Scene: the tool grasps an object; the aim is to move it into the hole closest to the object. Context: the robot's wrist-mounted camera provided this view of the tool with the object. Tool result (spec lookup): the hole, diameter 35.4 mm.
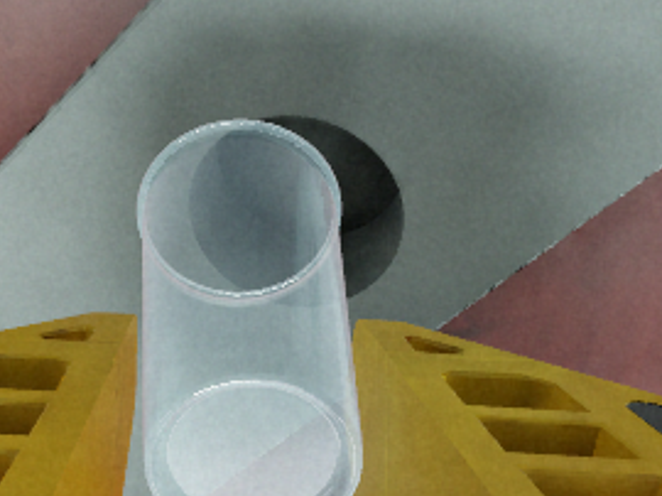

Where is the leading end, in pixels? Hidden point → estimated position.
(238, 211)
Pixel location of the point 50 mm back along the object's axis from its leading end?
(251, 433)
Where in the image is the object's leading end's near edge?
(265, 120)
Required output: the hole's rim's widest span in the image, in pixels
217 px
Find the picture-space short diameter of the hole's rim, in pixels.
188 px
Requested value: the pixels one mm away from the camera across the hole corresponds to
5.3
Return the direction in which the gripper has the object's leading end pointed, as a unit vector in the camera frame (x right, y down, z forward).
[0.01, -0.41, 0.91]
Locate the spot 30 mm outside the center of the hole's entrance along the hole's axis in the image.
(266, 319)
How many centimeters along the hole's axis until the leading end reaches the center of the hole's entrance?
0.88 cm
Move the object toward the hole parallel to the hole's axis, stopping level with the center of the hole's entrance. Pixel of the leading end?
(248, 185)
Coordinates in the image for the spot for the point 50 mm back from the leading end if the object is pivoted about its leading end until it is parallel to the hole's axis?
(160, 424)
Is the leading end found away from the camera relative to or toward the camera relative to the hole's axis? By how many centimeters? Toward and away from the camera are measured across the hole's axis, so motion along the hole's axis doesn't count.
toward, 0.27 cm
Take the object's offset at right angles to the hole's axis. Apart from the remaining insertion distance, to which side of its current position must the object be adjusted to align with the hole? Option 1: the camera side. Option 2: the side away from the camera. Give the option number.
2
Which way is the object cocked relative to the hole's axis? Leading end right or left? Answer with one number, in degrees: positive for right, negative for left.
-12
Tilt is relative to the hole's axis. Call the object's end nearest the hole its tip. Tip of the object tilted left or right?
Left
